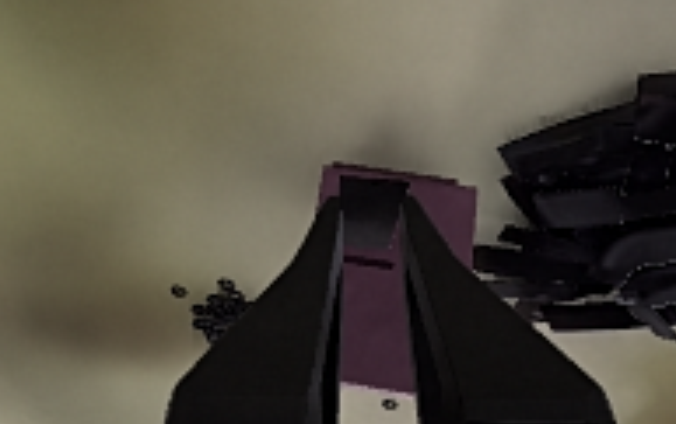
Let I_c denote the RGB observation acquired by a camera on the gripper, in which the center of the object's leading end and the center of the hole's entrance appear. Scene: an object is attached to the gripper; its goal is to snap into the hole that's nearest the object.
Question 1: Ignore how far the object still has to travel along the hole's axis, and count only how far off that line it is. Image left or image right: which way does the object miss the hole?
Image left
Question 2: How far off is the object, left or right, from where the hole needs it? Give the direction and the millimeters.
1.9 mm left
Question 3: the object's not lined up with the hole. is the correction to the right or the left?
to the right
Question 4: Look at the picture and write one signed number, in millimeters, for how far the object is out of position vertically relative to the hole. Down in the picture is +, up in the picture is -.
-2.2 mm
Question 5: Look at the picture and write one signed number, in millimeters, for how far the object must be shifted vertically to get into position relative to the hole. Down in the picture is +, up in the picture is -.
+2.2 mm
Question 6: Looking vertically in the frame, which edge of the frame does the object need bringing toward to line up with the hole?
The bottom edge
